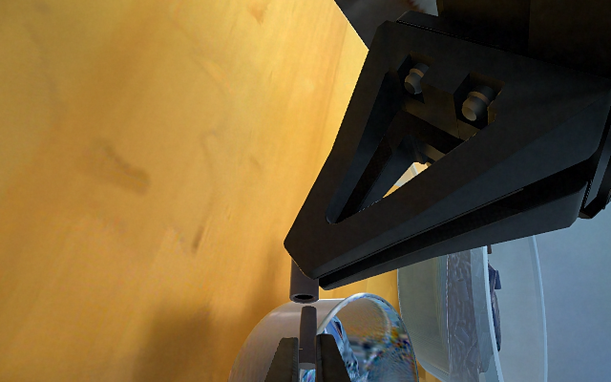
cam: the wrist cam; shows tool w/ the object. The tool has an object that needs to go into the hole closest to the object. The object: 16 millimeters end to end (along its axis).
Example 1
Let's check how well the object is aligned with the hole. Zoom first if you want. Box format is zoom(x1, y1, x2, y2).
zoom(260, 272, 370, 382)
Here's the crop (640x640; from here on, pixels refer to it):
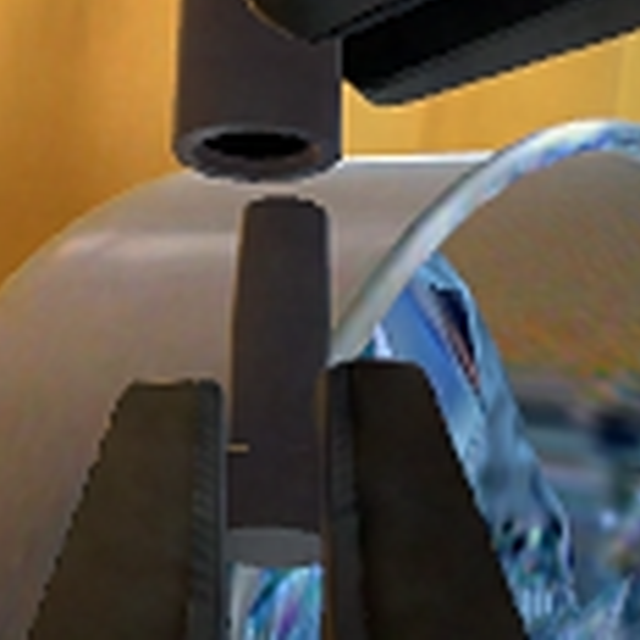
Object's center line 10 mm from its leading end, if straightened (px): (277, 419)
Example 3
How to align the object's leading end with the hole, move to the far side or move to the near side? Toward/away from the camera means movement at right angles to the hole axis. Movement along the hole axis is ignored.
Near side
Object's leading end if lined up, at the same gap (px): (256, 171)
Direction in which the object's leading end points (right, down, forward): [0.05, -0.74, 0.67]
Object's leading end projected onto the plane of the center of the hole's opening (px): (285, 196)
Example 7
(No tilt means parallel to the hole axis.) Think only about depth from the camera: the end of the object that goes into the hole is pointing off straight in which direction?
Away from the camera
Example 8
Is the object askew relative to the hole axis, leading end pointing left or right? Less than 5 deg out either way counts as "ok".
ok
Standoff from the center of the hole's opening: 0.9 mm
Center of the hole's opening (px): (257, 152)
